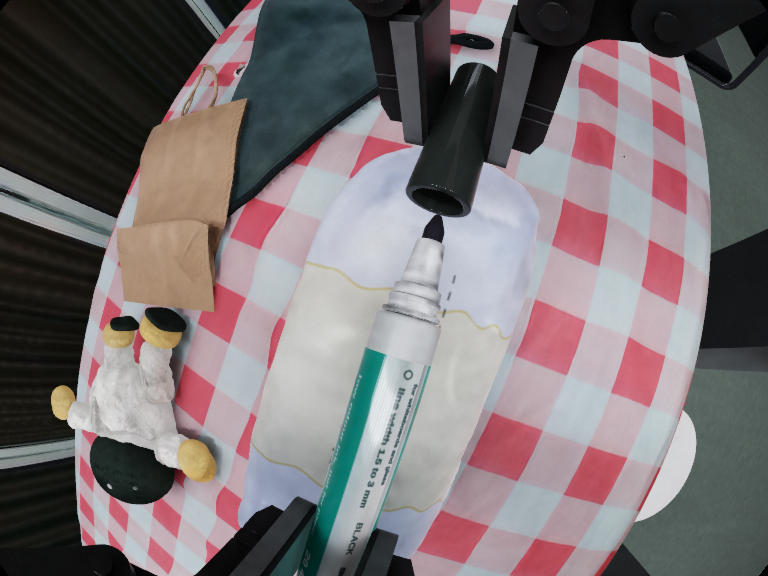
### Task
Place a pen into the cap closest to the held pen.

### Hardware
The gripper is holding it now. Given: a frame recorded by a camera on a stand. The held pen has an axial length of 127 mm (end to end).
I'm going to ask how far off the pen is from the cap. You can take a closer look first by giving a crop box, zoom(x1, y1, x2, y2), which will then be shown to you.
zoom(360, 160, 560, 360)
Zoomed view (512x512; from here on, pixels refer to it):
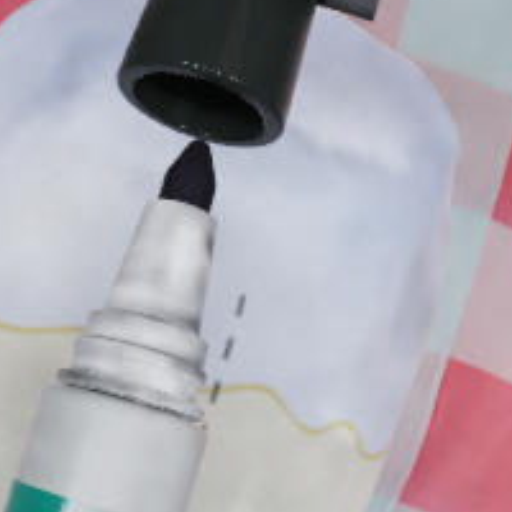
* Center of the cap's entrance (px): (198, 108)
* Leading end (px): (201, 142)
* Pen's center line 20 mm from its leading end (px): (146, 339)
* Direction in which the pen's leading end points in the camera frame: [0.29, -0.95, 0.13]
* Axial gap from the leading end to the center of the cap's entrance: 1 mm
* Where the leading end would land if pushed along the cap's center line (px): (205, 129)
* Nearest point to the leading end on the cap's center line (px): (193, 122)
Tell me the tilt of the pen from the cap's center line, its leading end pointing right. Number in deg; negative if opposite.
-3
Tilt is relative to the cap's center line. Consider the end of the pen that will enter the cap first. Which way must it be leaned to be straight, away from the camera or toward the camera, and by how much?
Toward the camera, 2°
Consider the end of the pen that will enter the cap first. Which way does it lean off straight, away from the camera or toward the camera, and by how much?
Away from the camera, 2°
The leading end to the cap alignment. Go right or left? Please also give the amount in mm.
1 mm left
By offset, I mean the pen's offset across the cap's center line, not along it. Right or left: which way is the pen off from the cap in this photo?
It's off to the right.
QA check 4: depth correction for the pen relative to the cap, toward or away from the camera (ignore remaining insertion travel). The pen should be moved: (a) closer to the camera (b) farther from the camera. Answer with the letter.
a
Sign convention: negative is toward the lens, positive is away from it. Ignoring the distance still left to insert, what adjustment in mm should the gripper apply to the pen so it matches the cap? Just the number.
-4
